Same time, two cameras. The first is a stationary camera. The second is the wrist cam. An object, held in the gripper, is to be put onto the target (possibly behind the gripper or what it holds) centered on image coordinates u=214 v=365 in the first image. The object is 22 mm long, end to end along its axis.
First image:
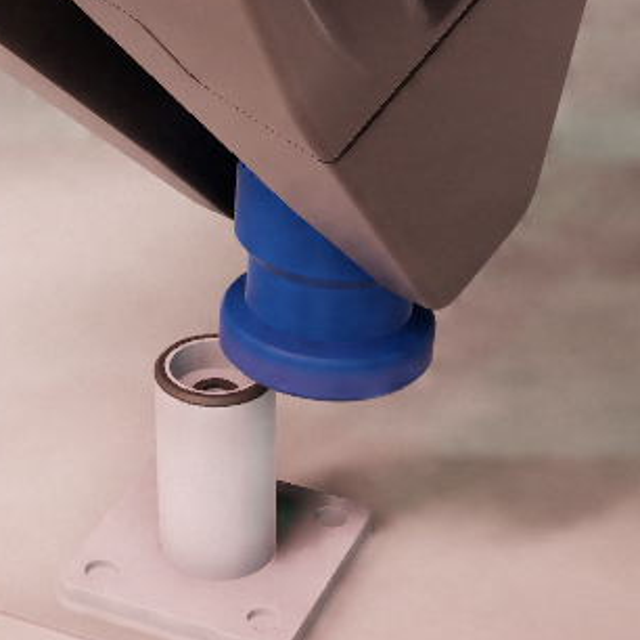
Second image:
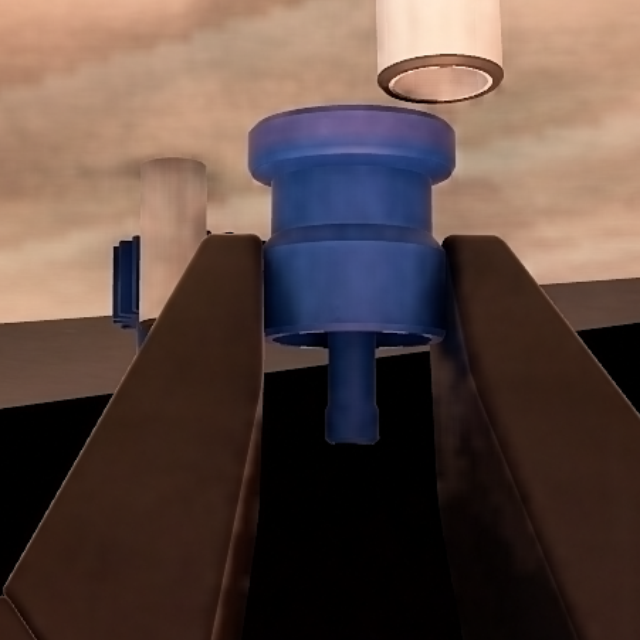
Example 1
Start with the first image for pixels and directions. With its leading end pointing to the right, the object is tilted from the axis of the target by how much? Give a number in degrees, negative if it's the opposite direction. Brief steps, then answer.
Leading end at (324, 348)
10 mm back along its center line: (335, 218)
If it were straight, that would be at (325, 221)
The difference has a component of 9.7 px to the right
At about 15.36 px/mm, that's 9.7 / 15.36 = 0.6 mm
Its back end leans asin(0.6 / 10) = 3° that way, so its leading end points to the left
So: -3
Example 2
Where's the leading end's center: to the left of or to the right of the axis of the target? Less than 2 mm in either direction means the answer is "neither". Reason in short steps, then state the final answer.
Leading end at (324, 348), target at (214, 365)
Gap along the axis ≈ 1.5 mm
Pushed straight on, it lands at (324, 367)
Its miss has a component of 109.2 px to the right
Scale that way ≈ 14.76 px/mm
Offset = 109.2 / 14.76 = 7.4 mm
So: right
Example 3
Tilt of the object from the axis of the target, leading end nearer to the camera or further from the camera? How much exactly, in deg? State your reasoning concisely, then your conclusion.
Leading end at (324, 348)
10 mm back along its center line: (335, 218)
If it were straight, that would be at (325, 221)
The difference has a component of 4.2 px further from the camera
At about 7.77 px/mm, that's 4.2 / 7.77 = 0.5 mm
Its back end leans asin(0.5 / 10) = 3° that way, so its leading end points nearer to the camera
So: nearer, 3 degrees
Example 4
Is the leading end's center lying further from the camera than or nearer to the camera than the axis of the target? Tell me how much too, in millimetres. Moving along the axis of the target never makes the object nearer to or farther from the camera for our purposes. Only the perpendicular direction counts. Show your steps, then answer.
The first image: leading end at (324, 348), target at (214, 365)
The second image: leading end at (351, 129), target at (440, 84)
Let g be the gap along the axis, d the offset away from the first image's camera, and s the offset to the right in the first image
s ≈ 7.4 mm
In the first image it looks 1.1 mm out along the axis: 0.83 g + 0.56 d - 0.01 s = 1.1
In the second image it looks -6.3 mm across the axis (right is positive): 0.54 d - 0.84 s = -6.3
Solving: g = 1.5 mm, d = -0.2 mm
So: nearer, 0.2 mm
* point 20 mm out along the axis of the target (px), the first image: (211, 108)
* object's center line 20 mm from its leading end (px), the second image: (352, 416)
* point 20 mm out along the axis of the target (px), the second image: (451, 379)
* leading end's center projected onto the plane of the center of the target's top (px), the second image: (350, 108)
